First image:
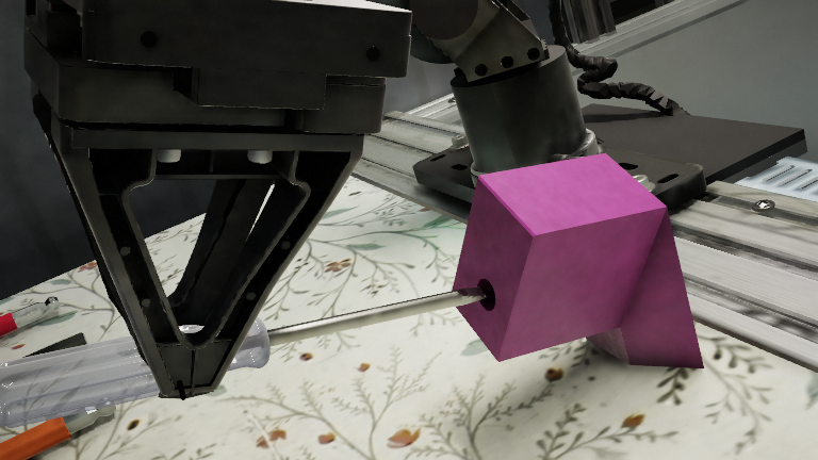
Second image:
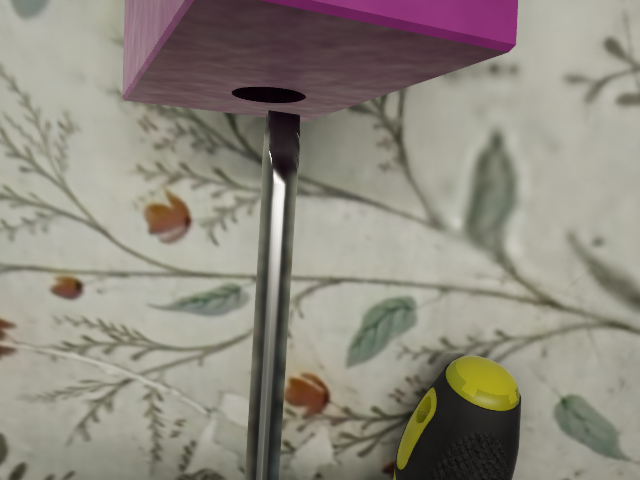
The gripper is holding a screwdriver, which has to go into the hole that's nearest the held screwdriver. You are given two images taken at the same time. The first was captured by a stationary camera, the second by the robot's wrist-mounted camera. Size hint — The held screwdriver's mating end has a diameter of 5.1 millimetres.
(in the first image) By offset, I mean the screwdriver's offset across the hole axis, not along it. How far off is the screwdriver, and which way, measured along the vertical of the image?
1.0 mm toward the top
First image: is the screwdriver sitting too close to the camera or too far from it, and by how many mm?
too close to the camera, 2.9 mm
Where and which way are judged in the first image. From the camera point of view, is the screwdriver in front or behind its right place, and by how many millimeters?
In front, 2.9 mm
